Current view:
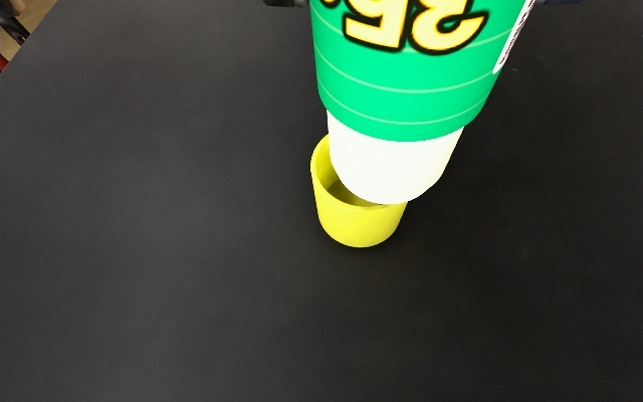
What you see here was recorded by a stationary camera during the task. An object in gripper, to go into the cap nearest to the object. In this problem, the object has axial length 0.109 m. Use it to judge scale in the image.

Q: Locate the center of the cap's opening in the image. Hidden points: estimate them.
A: (364, 163)
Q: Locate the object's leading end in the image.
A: (384, 162)
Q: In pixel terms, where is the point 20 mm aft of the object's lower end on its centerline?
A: (396, 99)
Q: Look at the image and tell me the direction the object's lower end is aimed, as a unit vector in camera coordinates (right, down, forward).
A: [0.07, 0.50, 0.86]
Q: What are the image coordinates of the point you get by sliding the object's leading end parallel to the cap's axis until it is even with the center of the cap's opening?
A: (380, 181)
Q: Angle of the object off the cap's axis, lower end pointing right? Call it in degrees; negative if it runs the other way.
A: 1
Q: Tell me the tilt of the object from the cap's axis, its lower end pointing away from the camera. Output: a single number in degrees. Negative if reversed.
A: -2
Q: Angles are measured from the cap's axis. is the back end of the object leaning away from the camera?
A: yes
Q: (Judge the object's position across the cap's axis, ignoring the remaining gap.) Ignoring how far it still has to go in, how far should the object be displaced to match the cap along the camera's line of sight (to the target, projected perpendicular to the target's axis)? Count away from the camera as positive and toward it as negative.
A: +5.1 mm
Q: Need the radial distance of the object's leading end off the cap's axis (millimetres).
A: 7.4
